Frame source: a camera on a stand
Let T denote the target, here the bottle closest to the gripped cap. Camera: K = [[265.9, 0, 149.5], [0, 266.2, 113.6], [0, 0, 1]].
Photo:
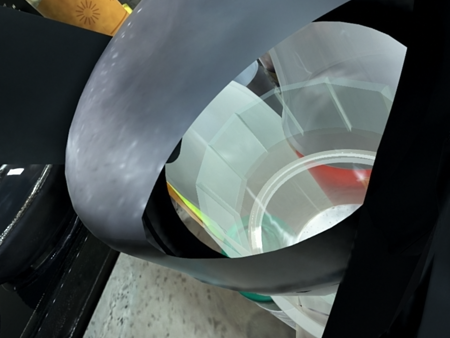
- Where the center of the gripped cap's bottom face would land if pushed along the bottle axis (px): [286, 161]

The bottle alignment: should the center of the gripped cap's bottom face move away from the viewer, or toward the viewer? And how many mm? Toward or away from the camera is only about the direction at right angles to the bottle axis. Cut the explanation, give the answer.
0.2 mm toward
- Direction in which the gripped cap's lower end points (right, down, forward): [0.71, 0.48, 0.51]
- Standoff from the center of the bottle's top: 10.0 mm
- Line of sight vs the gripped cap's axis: 41°

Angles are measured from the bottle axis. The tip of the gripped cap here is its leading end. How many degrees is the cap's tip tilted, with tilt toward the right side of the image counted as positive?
6°

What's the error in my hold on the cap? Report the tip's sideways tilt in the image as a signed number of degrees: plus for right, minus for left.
6°
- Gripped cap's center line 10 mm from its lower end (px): [214, 85]

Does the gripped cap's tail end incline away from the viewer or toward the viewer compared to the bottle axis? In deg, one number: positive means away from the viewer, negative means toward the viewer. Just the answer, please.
-5

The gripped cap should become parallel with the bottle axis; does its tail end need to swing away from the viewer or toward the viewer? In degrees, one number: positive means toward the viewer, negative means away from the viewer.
-5
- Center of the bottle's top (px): [289, 161]
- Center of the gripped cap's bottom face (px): [256, 124]
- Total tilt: 8°
